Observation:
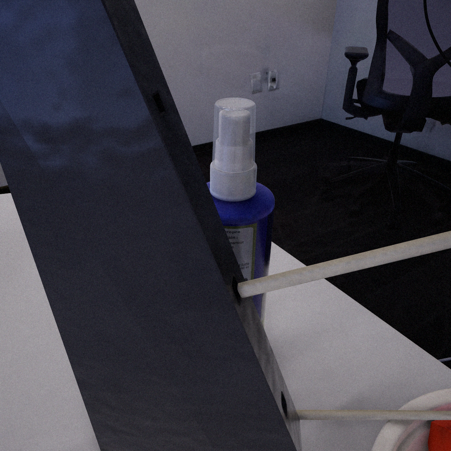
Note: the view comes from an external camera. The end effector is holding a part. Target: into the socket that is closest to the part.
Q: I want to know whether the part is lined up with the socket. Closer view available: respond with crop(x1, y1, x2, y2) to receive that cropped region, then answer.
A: crop(220, 230, 320, 330)
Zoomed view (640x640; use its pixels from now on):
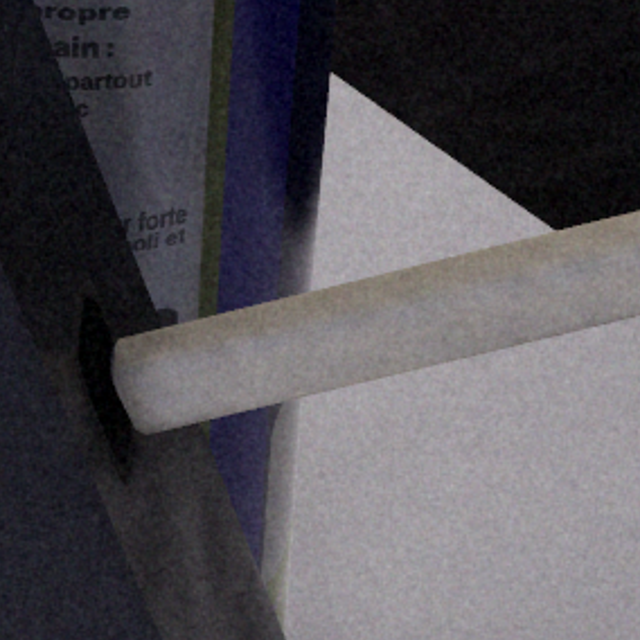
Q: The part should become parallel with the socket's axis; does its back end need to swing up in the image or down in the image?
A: down
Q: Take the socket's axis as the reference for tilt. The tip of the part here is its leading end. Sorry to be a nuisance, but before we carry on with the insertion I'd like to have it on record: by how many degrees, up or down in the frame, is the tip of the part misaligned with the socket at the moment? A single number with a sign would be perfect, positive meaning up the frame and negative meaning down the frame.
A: -2.3°
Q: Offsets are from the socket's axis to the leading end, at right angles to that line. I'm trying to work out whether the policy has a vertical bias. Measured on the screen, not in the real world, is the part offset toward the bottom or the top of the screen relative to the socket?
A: Bottom
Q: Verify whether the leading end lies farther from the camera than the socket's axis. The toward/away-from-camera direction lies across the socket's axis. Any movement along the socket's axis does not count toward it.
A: no
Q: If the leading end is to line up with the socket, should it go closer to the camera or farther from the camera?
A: farther
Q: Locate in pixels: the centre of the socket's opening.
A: (105, 378)
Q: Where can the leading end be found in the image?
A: (126, 388)
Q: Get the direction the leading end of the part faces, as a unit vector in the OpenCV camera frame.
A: [-0.92, 0.27, 0.28]
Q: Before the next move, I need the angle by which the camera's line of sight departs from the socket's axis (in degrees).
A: 75.1
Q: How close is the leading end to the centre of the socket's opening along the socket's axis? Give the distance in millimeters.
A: 1.8 mm
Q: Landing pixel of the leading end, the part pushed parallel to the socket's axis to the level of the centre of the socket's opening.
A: (96, 394)
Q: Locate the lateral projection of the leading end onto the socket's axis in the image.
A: (135, 372)
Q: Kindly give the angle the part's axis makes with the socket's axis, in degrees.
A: 3.2
